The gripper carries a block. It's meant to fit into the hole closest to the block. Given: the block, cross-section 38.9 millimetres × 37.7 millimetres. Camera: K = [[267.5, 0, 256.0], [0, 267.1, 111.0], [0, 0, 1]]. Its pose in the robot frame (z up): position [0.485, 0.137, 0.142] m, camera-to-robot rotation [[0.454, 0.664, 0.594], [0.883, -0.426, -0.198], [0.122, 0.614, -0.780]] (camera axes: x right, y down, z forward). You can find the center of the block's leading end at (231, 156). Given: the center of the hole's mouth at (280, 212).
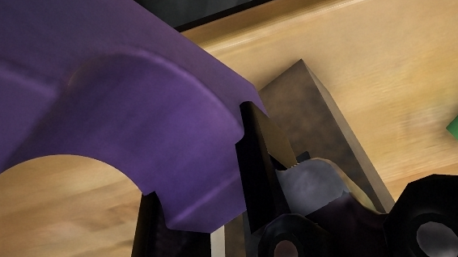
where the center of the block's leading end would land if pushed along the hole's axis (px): (288, 194)
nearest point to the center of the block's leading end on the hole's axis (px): (220, 176)

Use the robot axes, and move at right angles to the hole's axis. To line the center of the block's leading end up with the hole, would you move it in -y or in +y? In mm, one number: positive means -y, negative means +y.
5.2

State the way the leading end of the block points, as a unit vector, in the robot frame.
[0.94, 0.24, -0.26]
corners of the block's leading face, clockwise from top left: (187, 142), (255, 84), (298, 177), (205, 239)

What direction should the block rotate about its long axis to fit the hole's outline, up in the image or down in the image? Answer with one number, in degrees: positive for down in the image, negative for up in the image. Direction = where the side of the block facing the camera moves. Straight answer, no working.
2

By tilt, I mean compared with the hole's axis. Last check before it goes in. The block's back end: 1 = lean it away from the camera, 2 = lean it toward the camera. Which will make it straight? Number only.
1

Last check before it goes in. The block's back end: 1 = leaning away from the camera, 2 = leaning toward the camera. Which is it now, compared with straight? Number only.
2

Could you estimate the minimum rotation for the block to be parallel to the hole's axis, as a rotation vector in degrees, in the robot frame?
[3, -15, -2]

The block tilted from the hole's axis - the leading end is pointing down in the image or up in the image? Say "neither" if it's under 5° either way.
up

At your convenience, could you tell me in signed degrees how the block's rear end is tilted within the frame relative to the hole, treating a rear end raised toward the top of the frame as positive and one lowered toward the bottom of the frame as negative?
-11°
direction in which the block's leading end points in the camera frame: [0.61, 0.36, 0.71]
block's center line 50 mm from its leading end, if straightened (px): (88, 59)

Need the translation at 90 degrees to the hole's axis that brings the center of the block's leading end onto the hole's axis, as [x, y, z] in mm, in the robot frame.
[1.2, -5.2, 5.3]
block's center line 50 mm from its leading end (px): (69, 98)
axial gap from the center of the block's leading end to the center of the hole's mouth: 33.7 mm

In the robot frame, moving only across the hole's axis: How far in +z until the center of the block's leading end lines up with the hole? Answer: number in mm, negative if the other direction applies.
5.3
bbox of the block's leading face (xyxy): [187, 84, 298, 239]
